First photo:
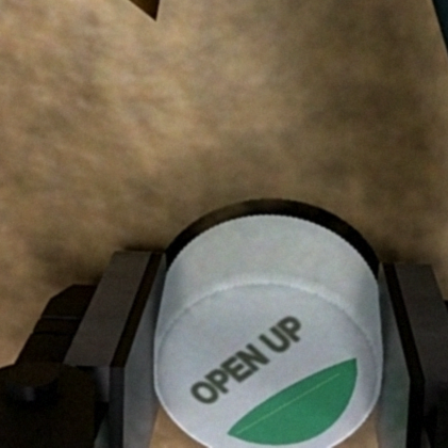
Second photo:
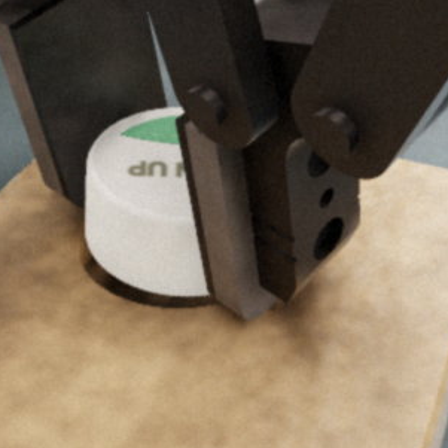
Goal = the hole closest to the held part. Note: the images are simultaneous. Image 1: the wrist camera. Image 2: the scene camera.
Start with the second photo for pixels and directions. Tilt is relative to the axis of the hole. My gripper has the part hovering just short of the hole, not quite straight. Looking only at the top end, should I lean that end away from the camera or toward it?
Away from the camera.
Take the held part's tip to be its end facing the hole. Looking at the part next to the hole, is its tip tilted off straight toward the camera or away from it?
Its tip is tilted off away from the camera.
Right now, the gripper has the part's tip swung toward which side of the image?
Left
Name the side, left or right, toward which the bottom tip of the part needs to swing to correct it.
right
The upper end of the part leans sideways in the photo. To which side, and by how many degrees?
Right, 3°
